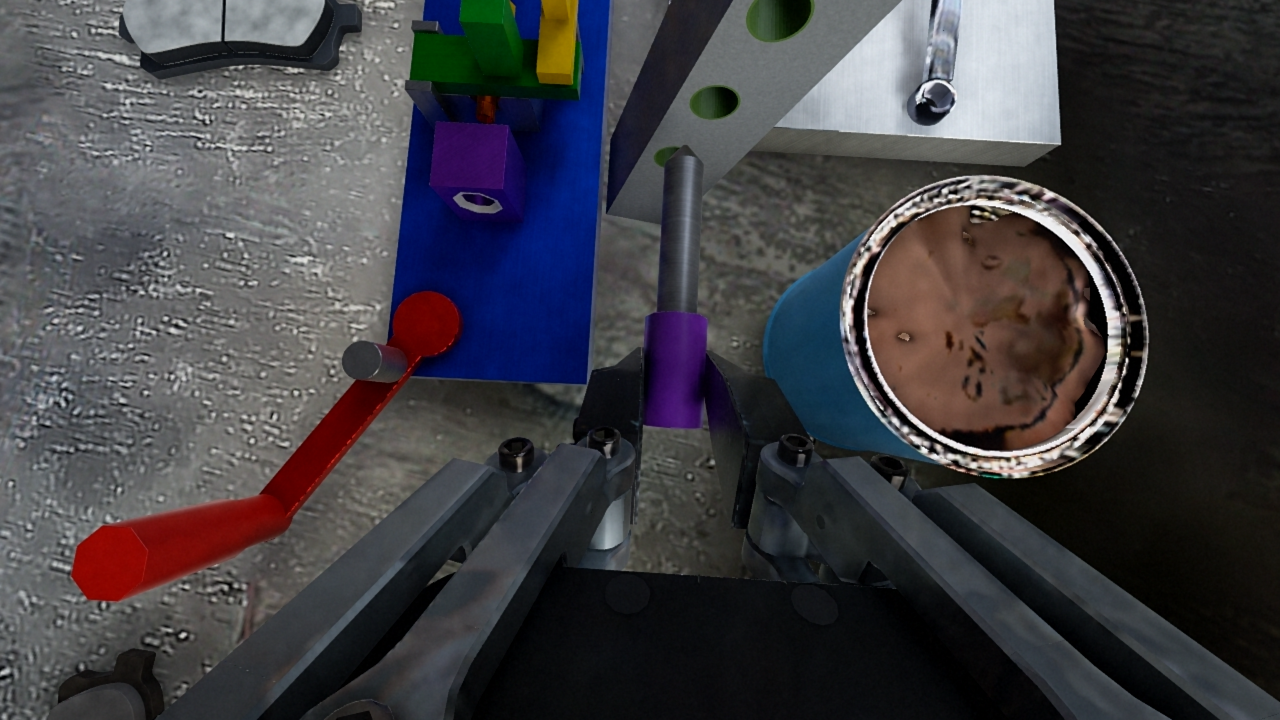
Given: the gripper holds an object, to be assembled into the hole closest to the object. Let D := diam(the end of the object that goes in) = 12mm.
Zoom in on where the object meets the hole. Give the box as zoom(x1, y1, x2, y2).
zoom(550, 10, 830, 290)
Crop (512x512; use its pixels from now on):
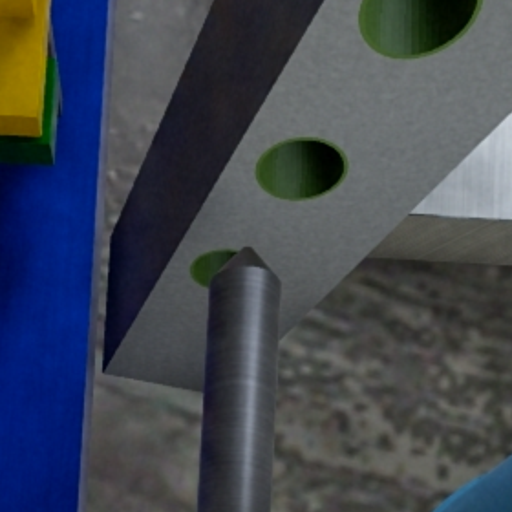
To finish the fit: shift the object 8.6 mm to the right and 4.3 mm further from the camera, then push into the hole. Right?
Yes. It's already straight, so go ahead.
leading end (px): [247, 249]
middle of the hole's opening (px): [301, 170]
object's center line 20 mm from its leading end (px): [241, 364]
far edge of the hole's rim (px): [298, 198]
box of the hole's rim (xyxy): [259, 140, 344, 198]
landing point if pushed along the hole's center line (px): [251, 154]
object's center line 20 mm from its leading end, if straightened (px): [242, 364]
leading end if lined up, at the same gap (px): [297, 263]
